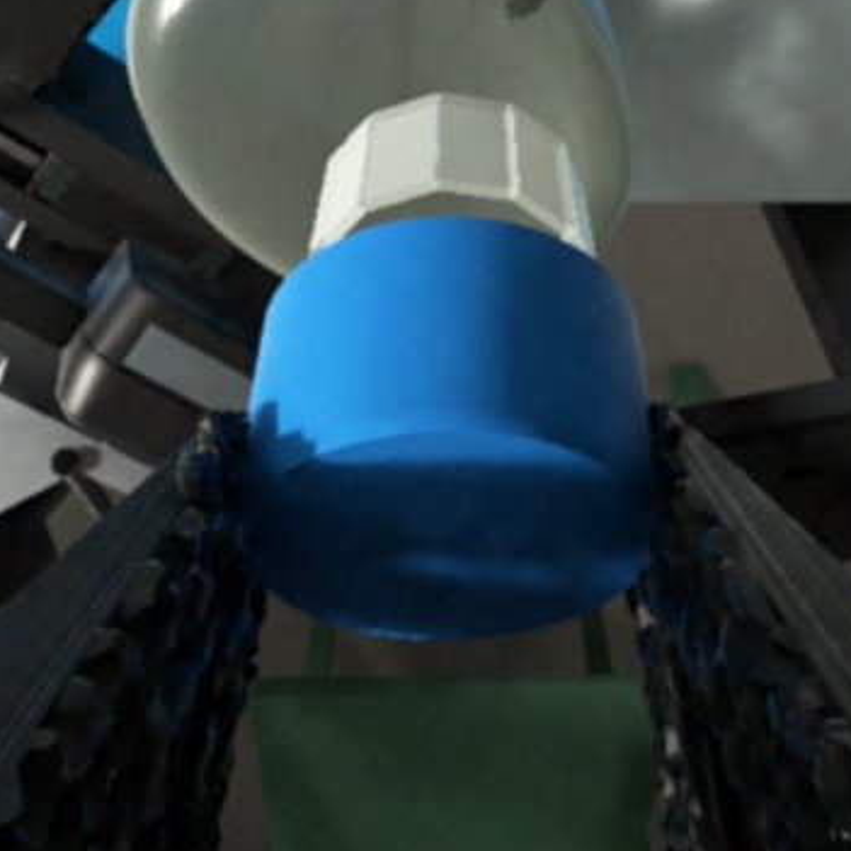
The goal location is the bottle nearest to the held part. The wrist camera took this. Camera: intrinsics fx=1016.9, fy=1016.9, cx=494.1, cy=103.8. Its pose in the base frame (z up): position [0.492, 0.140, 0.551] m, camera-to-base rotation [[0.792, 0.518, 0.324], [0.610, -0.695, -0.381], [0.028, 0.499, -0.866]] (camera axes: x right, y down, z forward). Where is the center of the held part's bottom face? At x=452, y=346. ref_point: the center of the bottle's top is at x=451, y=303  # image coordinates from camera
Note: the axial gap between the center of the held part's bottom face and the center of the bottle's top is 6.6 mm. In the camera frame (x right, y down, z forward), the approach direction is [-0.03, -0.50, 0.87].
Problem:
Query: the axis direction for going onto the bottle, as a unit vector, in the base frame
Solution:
[0.00, 0.00, -1.00]
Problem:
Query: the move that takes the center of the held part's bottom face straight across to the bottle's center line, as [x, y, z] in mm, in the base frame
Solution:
[-0.1, -0.1, 0.0]
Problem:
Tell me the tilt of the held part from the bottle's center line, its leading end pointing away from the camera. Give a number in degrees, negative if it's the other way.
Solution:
-10
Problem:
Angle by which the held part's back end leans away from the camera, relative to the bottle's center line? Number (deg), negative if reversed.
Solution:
10
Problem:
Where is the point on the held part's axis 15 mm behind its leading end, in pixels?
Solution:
x=451, y=480
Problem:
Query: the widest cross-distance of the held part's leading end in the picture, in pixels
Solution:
372
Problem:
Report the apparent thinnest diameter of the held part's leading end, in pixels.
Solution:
232
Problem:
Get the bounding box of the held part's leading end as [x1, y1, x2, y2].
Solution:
[264, 216, 636, 448]
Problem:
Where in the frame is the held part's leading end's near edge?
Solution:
x=454, y=216
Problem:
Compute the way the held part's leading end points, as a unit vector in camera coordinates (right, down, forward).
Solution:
[-0.03, -0.64, 0.77]
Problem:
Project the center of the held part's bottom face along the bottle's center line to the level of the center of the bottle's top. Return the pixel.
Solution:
x=452, y=303
